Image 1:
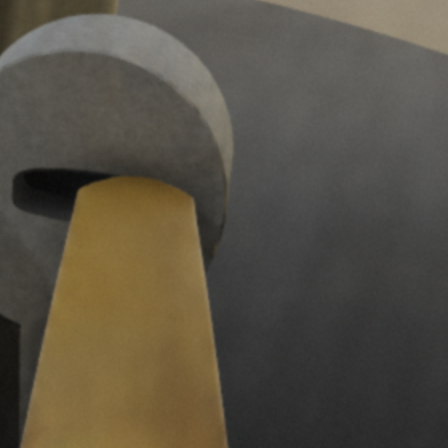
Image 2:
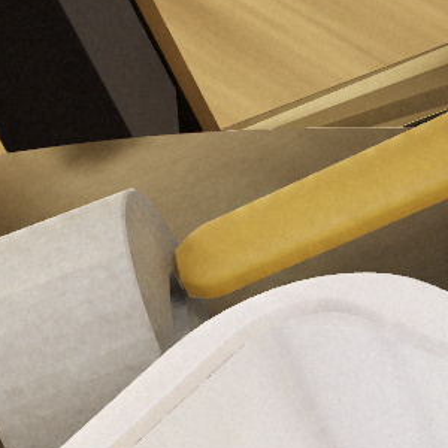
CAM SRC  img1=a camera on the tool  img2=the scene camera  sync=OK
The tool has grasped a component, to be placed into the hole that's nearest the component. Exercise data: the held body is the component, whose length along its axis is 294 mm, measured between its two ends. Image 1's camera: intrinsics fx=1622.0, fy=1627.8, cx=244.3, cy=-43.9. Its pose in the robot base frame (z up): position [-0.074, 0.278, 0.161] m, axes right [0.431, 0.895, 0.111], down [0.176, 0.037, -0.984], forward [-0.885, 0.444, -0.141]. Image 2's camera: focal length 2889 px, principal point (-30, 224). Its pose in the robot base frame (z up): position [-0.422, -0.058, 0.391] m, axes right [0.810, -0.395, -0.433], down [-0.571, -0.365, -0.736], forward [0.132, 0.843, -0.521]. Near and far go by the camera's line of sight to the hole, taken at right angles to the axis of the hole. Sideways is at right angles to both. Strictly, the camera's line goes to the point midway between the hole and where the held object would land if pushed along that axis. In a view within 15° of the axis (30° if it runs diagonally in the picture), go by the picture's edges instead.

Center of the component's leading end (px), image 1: (135, 193)
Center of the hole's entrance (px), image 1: (77, 196)
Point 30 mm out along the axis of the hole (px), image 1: (53, 251)
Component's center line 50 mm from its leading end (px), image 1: (128, 297)
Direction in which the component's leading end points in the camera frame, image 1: [-0.05, -0.15, 0.99]
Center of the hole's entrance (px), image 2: (180, 317)
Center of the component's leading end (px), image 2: (182, 273)
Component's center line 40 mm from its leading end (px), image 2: (378, 192)
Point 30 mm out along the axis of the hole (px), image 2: (329, 263)
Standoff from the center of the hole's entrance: 1.9 mm
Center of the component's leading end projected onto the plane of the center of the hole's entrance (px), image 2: (173, 276)
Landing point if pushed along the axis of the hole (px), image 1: (136, 190)
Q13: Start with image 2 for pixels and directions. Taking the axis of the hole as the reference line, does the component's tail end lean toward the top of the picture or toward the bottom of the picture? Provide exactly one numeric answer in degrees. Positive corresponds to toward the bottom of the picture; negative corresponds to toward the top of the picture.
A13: -2
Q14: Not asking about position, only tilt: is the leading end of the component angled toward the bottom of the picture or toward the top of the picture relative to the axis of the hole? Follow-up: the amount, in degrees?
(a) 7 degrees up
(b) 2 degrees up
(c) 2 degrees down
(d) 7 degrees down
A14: c
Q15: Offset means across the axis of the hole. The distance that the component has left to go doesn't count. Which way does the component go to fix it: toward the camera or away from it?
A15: Toward the camera, 6.9 mm.
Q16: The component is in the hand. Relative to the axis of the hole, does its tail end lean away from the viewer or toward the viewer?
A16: Away
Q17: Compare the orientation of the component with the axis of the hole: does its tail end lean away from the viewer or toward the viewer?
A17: Away
